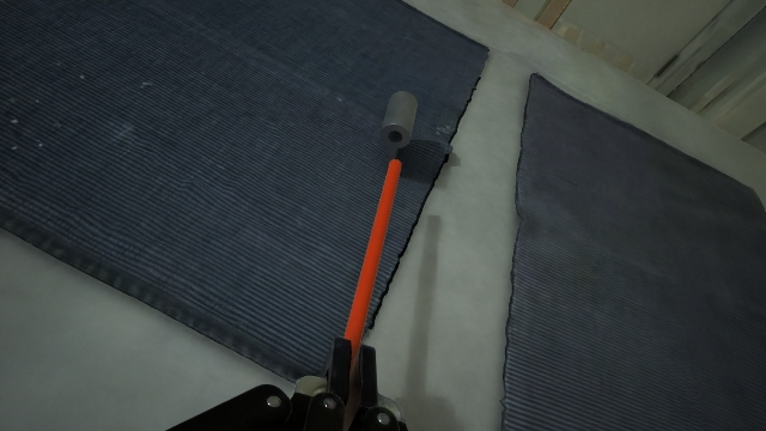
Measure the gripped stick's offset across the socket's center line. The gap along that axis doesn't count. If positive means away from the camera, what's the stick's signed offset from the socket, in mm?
-2.1 mm
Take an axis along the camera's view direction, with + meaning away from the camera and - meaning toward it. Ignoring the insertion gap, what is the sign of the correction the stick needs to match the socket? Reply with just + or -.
+
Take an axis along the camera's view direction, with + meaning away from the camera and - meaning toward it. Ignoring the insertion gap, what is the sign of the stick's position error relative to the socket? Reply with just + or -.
-
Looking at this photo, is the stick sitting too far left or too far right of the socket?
It's sitting too far right.
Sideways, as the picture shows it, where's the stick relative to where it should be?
Too far right
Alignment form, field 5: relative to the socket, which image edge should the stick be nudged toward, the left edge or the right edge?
Left edge
